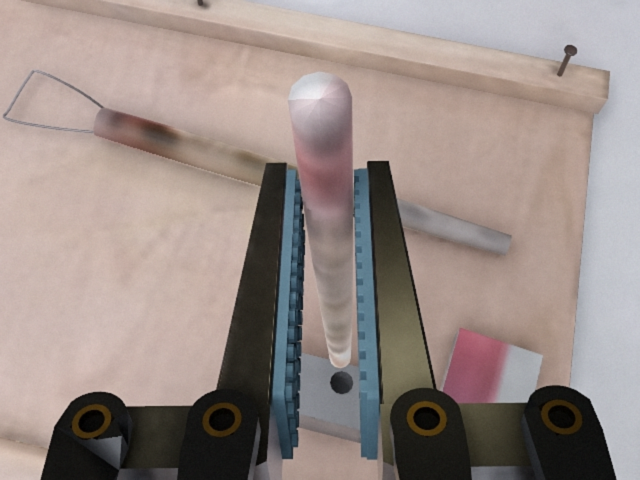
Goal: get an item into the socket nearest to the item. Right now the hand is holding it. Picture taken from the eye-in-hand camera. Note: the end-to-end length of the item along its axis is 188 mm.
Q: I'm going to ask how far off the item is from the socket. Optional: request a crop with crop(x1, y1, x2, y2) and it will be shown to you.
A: crop(290, 310, 390, 410)
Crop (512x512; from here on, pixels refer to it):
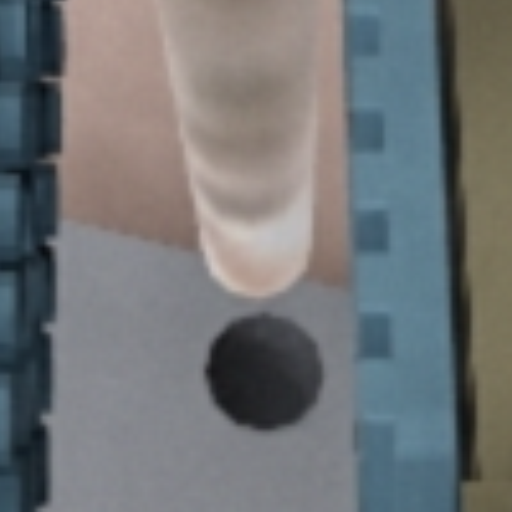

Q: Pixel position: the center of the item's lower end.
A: [257, 243]

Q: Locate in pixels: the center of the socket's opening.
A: [264, 371]

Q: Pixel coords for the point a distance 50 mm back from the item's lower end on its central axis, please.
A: [243, 65]

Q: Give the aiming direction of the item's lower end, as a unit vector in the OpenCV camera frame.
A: [0.04, 0.38, 0.92]

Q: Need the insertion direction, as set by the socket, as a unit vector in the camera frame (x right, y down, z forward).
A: [-0.03, 0.41, 0.91]

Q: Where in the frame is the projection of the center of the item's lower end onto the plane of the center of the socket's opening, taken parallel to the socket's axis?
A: [236, 347]

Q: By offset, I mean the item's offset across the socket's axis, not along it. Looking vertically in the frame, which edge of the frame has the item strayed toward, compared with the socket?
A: The top edge

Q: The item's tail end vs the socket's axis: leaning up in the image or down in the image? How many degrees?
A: down, 1°

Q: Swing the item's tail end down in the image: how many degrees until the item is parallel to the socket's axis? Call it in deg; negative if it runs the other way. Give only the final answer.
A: -1

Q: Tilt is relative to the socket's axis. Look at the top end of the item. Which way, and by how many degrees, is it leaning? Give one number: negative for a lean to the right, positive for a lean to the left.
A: +4°

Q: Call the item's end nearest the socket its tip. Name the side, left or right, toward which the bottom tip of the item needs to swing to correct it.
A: left

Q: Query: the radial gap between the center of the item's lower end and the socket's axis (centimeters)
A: 0.32 cm
